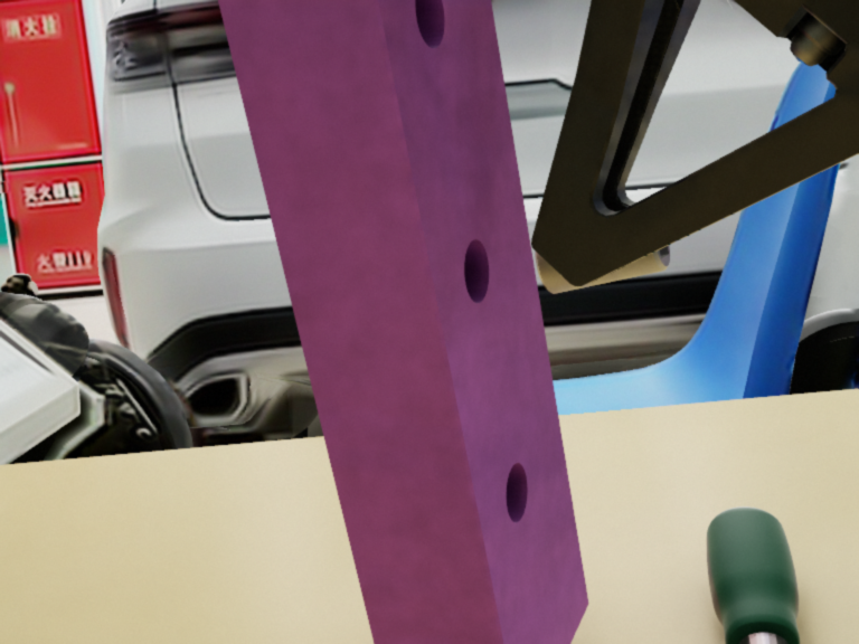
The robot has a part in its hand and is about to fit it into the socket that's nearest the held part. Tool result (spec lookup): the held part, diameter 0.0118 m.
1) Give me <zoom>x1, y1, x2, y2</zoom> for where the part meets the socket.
<zoom>440, 150, 610, 320</zoom>
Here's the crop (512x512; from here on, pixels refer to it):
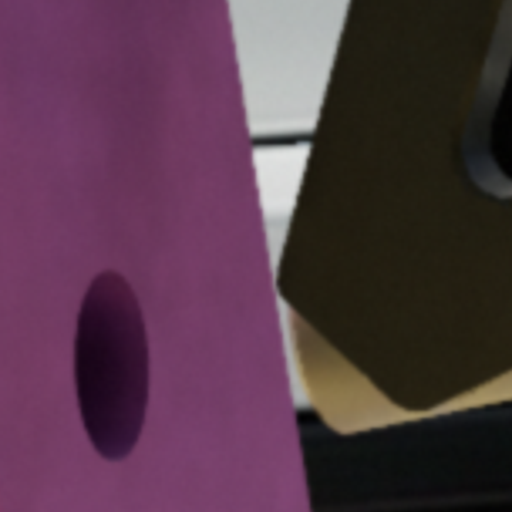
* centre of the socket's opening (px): (112, 365)
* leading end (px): (320, 348)
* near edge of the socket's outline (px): (74, 367)
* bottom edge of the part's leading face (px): (337, 435)
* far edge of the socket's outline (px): (149, 364)
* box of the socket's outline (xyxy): [74, 270, 149, 461]
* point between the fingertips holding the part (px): (378, 324)
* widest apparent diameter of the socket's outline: 191 px
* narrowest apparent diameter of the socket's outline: 74 px
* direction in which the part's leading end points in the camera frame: [-0.88, 0.18, 0.44]
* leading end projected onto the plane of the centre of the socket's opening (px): (100, 356)
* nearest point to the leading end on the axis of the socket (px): (331, 358)
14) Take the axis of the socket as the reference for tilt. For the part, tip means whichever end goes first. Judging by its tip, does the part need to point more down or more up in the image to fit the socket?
up
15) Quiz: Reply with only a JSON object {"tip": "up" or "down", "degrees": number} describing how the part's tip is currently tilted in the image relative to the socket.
{"tip": "down", "degrees": 10}
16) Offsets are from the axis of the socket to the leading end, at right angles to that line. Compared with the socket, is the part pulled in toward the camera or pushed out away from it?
Pulled in
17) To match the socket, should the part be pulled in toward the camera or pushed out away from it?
Pushed out
